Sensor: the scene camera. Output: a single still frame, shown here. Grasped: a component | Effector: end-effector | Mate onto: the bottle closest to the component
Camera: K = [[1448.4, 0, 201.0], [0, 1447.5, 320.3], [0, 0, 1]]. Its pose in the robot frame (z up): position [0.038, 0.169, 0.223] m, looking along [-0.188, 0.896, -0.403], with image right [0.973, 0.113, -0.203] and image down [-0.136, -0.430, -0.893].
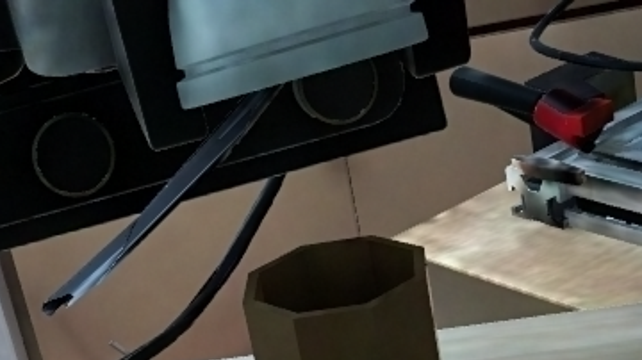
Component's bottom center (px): [304, 74]
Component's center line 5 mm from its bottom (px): [293, 33]

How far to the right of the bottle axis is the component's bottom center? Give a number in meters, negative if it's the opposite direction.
0.0008

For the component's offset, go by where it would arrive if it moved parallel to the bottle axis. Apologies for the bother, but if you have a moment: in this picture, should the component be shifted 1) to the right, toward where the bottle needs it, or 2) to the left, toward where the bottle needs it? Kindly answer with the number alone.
2
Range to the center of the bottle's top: 18.4 cm

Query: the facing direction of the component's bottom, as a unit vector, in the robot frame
[0.11, -0.24, -0.96]
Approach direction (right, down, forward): [0.20, 0.89, 0.40]
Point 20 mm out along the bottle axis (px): [307, 125]
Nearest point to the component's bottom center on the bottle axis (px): [297, 72]
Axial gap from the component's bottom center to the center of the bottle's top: 0.0266 m
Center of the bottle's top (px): [334, 275]
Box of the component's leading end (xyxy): [182, 39, 429, 110]

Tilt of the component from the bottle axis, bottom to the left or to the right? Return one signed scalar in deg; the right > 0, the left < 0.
5

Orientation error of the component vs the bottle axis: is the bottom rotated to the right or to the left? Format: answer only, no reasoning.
Right
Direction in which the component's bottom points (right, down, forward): [0.28, 0.95, 0.15]

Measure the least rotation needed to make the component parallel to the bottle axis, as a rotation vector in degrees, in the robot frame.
[14, 6, 0]
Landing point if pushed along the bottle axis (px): [341, 279]
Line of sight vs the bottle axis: 67°

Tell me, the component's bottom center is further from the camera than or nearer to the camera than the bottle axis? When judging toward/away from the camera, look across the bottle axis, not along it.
Nearer

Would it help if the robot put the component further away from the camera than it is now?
Yes

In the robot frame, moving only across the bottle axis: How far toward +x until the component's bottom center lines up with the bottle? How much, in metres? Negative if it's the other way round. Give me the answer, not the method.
-0.0009

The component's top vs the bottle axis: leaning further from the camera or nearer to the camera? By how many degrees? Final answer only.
Further, 14°

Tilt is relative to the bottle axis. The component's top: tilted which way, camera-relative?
Away from the camera.
